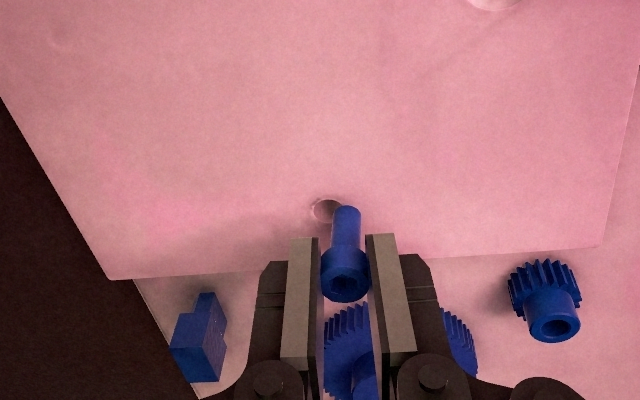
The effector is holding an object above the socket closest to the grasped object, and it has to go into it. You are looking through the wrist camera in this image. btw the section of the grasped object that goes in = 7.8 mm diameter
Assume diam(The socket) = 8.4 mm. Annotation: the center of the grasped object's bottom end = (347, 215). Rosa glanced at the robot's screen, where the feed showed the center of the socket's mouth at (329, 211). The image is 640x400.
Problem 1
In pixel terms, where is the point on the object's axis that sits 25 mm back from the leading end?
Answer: (343, 280)
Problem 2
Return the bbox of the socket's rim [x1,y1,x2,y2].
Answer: [314, 200, 343, 223]
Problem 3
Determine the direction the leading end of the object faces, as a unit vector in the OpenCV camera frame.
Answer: [0.07, -0.60, 0.80]
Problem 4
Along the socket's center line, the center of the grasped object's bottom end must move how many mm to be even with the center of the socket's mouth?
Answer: 1.4 mm
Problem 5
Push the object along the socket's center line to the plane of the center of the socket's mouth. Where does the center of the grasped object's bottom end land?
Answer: (347, 212)
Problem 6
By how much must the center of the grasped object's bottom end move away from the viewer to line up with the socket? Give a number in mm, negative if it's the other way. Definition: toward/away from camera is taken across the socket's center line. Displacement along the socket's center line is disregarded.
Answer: 0.3
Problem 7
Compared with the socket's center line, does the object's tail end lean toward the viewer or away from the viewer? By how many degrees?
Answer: toward, 3.0 degrees
